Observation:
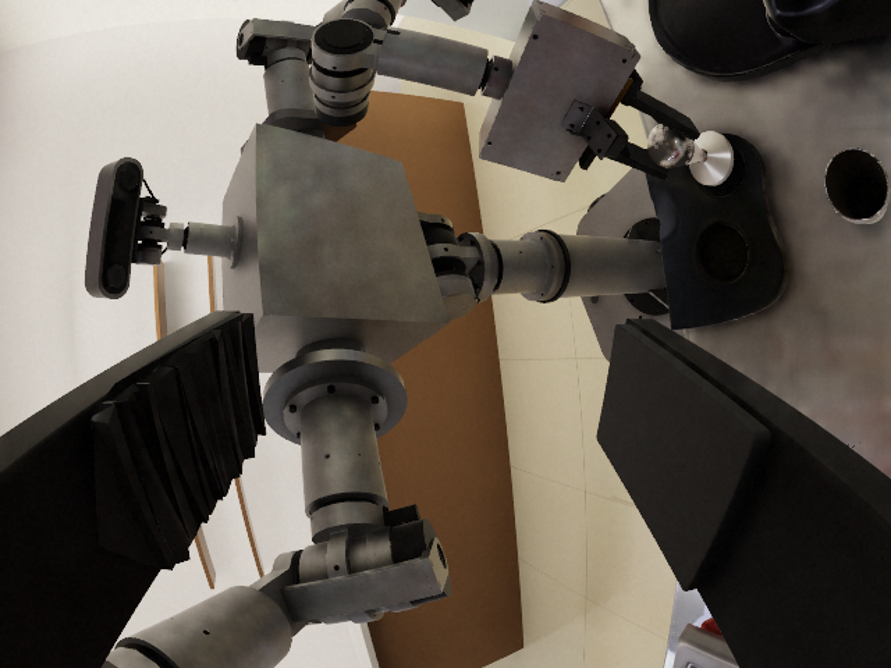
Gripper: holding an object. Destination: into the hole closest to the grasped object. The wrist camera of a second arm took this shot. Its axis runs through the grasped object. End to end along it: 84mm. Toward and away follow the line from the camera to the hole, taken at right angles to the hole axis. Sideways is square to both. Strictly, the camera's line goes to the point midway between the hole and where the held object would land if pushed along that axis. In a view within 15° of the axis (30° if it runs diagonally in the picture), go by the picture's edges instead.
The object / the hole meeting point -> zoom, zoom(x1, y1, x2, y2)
zoom(600, 80, 760, 240)
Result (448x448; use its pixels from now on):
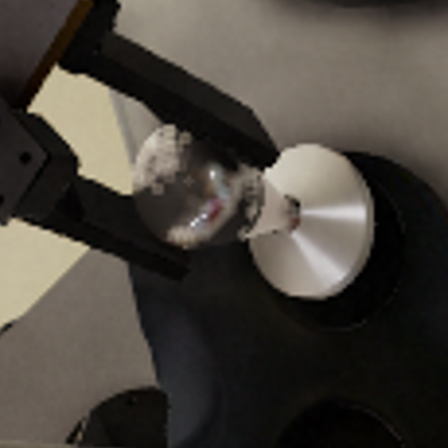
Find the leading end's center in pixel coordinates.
(312, 223)
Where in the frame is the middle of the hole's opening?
(327, 245)
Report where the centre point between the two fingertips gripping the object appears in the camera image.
(214, 195)
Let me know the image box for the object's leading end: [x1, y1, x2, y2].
[254, 148, 375, 299]
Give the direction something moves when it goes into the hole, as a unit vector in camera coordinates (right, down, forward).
[0.89, -0.10, 0.44]
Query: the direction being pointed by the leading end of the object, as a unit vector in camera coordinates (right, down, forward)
[0.95, -0.09, 0.31]
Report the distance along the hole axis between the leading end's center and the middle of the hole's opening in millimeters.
Can't tell exactly from this far: about 0 to 41 mm. A closer look would help.
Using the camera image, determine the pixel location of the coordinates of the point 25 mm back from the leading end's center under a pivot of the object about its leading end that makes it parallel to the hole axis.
(281, 209)
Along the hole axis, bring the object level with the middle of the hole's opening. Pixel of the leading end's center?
(324, 228)
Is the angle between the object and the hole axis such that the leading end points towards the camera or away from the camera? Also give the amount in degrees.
7° towards
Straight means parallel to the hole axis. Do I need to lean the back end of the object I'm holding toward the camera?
Yes.
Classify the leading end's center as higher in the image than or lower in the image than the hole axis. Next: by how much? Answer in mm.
5.8 mm higher
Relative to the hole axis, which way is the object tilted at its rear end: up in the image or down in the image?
down
